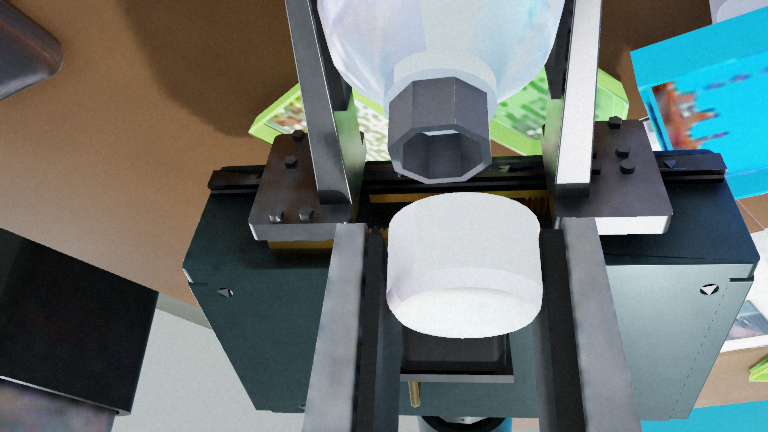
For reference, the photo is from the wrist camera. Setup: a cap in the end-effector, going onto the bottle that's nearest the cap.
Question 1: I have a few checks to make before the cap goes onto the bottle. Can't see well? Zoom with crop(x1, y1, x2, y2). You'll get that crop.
crop(310, 50, 630, 370)
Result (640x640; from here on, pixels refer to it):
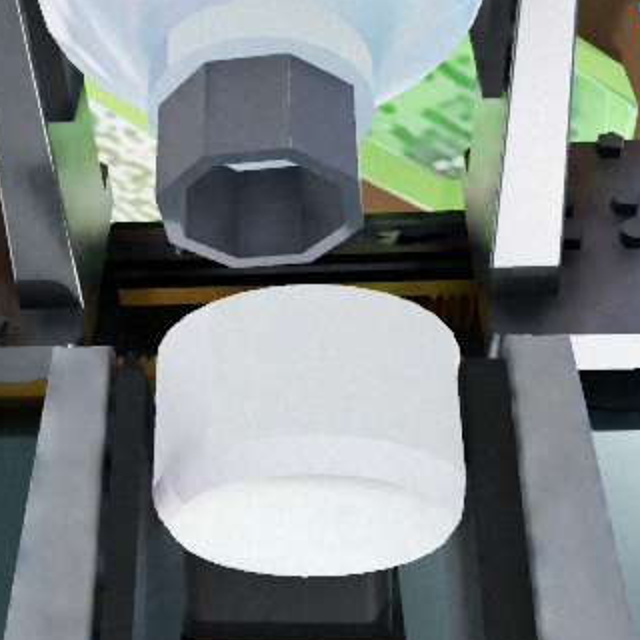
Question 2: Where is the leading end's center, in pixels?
(305, 363)
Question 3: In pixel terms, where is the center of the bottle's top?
(259, 212)
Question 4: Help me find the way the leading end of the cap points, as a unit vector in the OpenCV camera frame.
[0.04, -0.87, 0.50]
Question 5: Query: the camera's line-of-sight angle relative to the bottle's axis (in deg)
55
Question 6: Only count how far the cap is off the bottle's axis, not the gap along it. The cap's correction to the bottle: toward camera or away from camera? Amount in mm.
Away from camera, 1 mm.
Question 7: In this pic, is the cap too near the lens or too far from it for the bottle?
Too near
